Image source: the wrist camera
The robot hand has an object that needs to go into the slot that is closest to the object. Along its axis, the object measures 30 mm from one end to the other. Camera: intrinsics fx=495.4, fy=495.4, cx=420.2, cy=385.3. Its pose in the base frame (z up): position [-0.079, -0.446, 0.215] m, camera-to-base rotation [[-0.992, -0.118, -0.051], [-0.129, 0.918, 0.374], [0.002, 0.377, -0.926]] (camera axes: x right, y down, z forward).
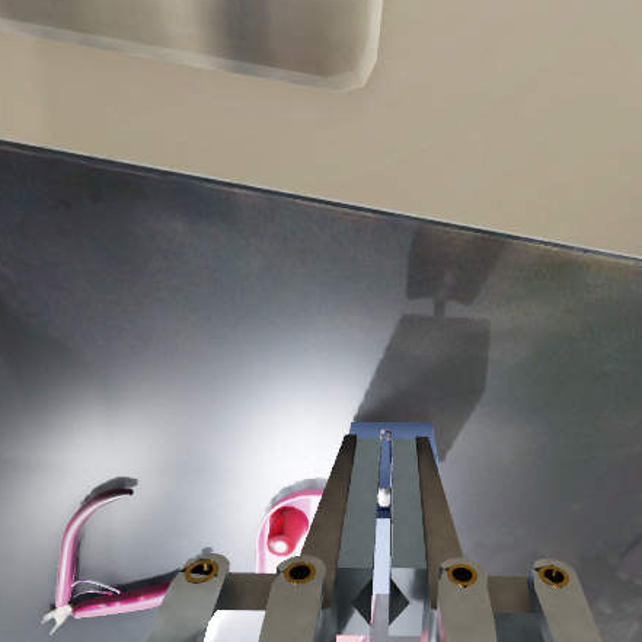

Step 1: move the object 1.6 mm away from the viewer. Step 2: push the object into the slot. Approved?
Yes. It's already straight, so go ahead.
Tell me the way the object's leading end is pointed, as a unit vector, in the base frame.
[-0.09, 1.00, 0.03]
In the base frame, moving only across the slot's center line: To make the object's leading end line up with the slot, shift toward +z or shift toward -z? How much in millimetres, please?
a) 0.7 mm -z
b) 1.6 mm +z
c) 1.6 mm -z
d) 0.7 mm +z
c
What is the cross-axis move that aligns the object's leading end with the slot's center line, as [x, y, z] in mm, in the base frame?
[-0.2, 0.0, -1.6]
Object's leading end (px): (384, 506)
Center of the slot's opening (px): (385, 509)
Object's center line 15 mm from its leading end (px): (385, 468)
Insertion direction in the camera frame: [-0.03, 0.93, 0.38]
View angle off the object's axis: 56 degrees
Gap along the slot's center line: 2.5 mm
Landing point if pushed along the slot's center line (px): (384, 512)
